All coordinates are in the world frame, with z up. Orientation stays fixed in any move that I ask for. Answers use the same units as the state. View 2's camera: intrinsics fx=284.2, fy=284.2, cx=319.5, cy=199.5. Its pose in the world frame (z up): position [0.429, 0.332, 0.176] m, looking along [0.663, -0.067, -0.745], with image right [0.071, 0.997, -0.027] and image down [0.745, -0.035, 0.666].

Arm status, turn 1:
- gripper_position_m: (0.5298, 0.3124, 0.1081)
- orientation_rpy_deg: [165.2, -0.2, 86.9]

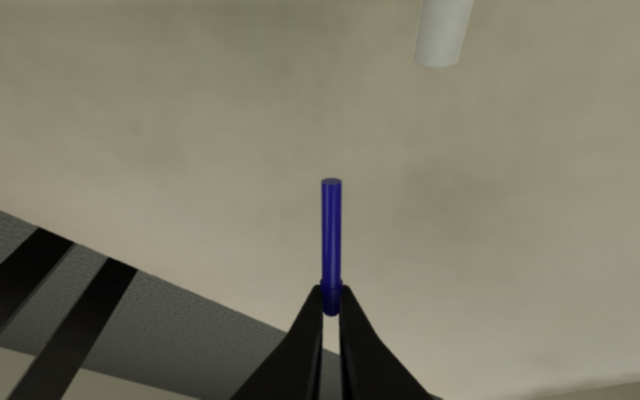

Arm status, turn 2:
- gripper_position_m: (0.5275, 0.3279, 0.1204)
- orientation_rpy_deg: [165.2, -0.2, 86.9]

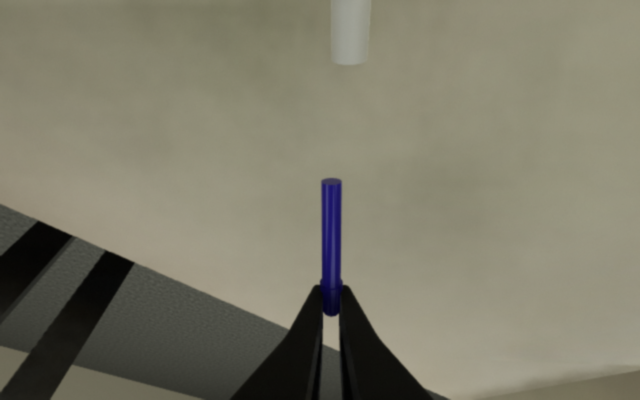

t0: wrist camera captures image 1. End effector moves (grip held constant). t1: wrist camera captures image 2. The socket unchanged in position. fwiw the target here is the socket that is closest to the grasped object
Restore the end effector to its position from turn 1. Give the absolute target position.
(0.5298, 0.3124, 0.1081)
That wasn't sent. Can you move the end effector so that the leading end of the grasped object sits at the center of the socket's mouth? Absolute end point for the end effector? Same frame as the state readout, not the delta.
(0.4964, 0.3334, 0.1149)
